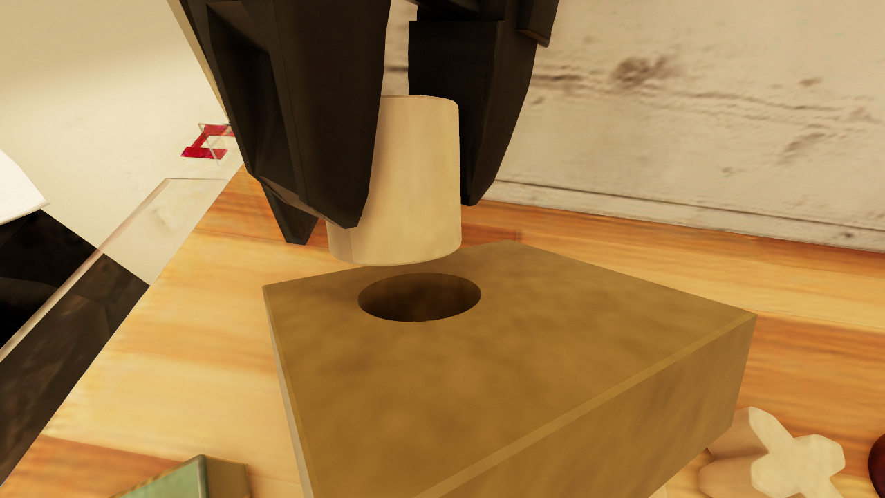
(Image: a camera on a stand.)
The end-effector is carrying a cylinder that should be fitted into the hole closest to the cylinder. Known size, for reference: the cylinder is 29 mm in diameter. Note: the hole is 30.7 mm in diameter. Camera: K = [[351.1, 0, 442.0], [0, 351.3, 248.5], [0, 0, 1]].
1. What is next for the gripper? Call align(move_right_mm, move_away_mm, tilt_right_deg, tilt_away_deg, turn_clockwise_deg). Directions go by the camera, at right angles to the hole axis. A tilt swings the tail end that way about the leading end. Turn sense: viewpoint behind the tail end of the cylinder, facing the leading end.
align(4.8, 5.0, 1, 0, 0)

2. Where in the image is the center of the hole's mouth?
[419, 293]

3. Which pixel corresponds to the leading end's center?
[397, 247]

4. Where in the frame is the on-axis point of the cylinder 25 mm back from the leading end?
[388, 130]

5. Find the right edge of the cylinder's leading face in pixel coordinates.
[460, 243]

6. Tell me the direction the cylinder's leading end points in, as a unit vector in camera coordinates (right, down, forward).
[0.04, 0.96, 0.26]

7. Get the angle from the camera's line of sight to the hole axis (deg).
67 degrees

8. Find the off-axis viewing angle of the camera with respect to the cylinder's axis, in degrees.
75 degrees

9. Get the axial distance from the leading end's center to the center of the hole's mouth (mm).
14 mm

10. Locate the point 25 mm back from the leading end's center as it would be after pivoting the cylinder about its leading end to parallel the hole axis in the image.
[389, 130]

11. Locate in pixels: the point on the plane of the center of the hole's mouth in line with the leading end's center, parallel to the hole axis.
[400, 302]
